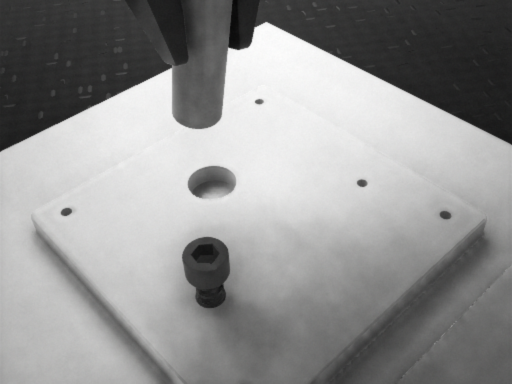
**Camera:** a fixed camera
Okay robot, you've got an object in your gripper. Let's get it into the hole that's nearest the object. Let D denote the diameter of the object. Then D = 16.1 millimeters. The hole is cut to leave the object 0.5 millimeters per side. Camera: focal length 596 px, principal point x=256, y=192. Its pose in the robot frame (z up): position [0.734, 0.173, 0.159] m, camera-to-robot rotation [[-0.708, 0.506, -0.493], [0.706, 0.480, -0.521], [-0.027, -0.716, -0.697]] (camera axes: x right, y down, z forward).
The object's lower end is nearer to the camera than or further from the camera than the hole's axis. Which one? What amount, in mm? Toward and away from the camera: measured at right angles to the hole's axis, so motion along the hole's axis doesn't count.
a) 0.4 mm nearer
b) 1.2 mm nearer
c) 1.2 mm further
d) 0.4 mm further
c

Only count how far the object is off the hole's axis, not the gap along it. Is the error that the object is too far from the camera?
Yes

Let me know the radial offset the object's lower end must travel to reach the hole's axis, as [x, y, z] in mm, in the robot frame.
[-1.2, 2.4, 0.0]

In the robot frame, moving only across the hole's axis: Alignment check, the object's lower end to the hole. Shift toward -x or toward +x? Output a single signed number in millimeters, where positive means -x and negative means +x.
1.2

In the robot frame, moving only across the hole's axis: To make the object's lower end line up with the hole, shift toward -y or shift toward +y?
+y

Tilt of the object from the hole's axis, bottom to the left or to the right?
Left

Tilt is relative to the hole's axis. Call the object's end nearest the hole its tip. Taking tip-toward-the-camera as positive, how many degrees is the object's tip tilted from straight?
-7 degrees

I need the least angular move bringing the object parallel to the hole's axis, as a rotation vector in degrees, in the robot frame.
[10, 2, 0]

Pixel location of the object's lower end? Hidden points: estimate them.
x=197, y=112

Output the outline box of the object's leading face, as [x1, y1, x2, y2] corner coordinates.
[171, 96, 222, 130]

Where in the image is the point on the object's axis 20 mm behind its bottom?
x=199, y=62

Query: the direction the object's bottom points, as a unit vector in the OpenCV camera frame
[-0.11, 0.64, 0.76]

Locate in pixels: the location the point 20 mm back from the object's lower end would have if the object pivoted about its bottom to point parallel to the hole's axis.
x=190, y=58

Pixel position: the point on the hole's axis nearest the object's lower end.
x=204, y=114

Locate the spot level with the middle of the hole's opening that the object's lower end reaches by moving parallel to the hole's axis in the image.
x=205, y=180
